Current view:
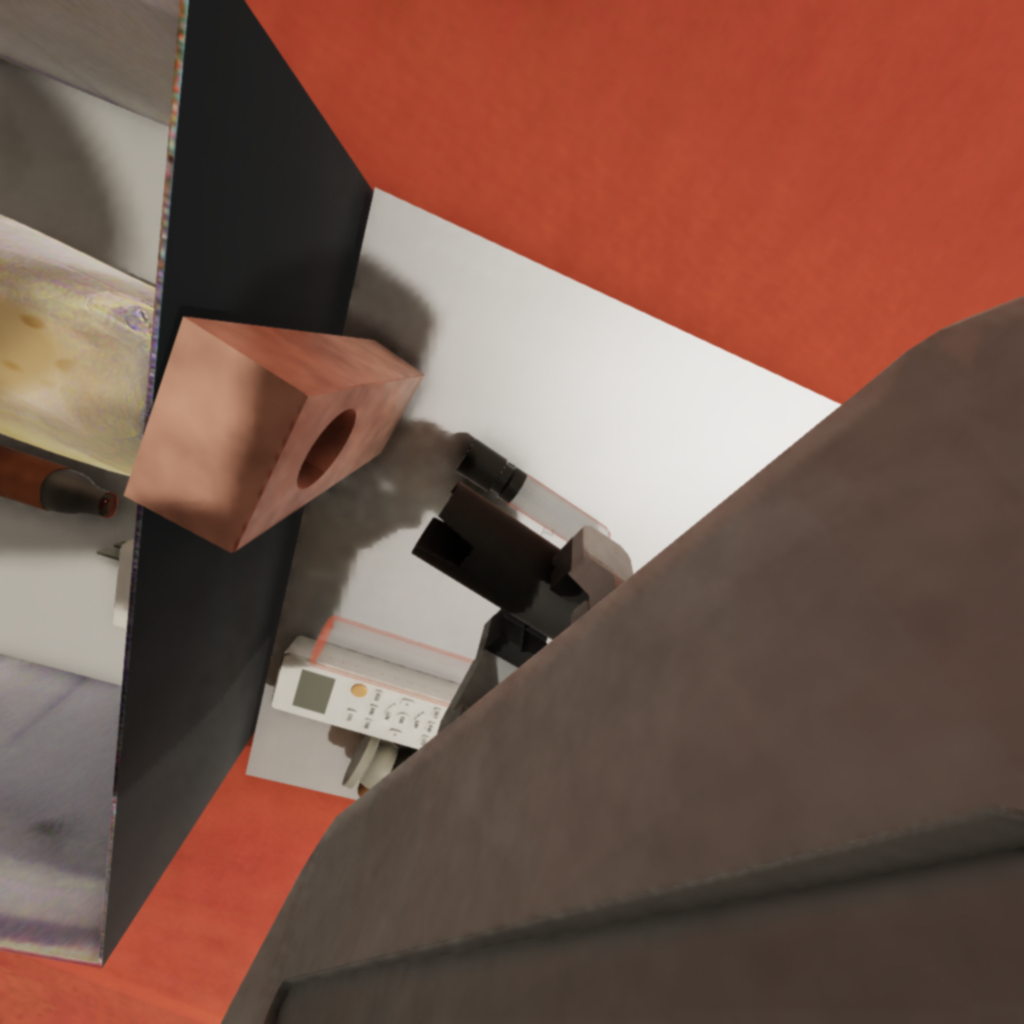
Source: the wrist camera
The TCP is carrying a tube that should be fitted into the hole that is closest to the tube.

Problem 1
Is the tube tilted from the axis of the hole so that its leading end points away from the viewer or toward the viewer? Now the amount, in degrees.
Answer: toward, 1 deg

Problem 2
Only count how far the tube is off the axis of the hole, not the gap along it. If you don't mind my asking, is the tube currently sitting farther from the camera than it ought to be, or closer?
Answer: closer

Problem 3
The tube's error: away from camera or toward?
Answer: Toward the camera.

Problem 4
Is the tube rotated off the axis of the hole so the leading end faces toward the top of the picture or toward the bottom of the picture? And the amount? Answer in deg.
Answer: up, 1 deg

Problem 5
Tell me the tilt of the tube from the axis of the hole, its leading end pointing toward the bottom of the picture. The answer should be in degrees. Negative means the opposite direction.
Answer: -1

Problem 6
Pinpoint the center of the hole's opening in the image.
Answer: (328,449)

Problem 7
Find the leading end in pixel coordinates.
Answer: (435,516)

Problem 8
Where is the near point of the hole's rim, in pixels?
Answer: (315,441)

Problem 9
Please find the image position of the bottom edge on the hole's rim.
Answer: (300,489)

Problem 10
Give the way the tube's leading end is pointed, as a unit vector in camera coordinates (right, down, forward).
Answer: [-0.81, -0.55, -0.19]

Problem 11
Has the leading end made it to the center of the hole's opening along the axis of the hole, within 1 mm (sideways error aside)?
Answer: no

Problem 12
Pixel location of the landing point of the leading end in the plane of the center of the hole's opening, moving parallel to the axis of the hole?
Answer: (323,448)

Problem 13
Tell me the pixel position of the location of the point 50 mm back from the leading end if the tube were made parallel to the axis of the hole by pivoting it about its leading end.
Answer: (567,597)
